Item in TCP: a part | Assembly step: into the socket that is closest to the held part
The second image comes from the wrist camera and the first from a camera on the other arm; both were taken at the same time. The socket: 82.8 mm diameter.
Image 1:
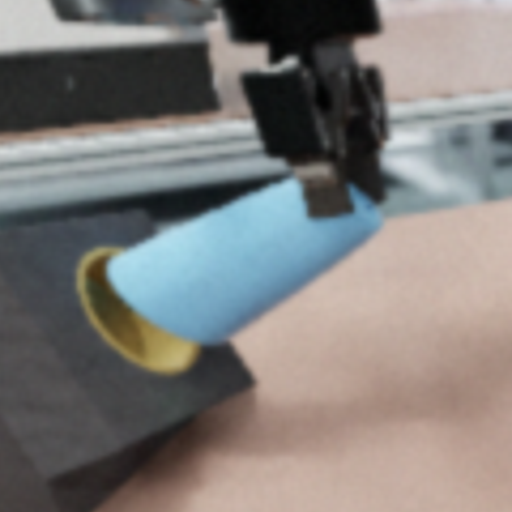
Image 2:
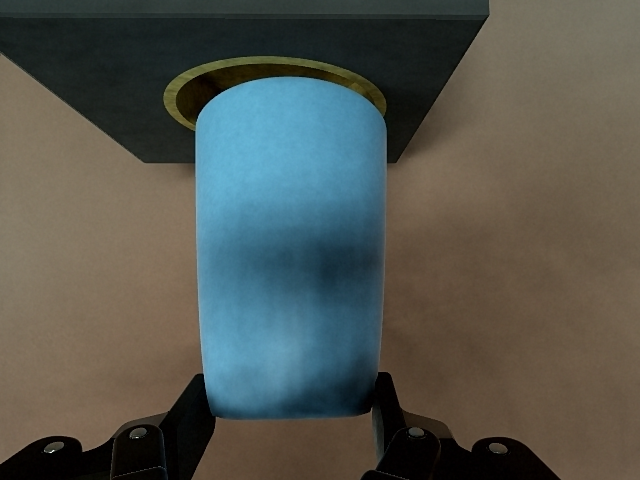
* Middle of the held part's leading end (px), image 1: (171, 300)
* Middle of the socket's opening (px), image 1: (142, 310)
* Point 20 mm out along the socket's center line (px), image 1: (182, 295)
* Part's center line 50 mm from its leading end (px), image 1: (257, 252)
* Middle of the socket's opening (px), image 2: (277, 113)
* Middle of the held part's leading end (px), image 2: (292, 139)
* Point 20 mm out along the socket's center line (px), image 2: (277, 158)
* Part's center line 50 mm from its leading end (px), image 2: (292, 251)
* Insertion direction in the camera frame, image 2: [0.00, -0.99, 0.12]
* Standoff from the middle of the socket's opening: 11.5 mm
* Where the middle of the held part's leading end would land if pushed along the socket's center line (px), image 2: (292, 113)
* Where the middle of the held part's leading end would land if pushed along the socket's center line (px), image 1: (148, 308)
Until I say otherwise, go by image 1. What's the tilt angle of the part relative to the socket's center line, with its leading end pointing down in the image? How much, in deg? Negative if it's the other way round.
+13
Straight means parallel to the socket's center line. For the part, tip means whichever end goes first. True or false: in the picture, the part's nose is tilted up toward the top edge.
False
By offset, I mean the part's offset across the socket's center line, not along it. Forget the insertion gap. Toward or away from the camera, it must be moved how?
Toward the camera
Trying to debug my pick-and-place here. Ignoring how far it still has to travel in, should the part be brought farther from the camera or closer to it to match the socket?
Closer
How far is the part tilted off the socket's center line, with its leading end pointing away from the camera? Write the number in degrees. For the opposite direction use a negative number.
-1
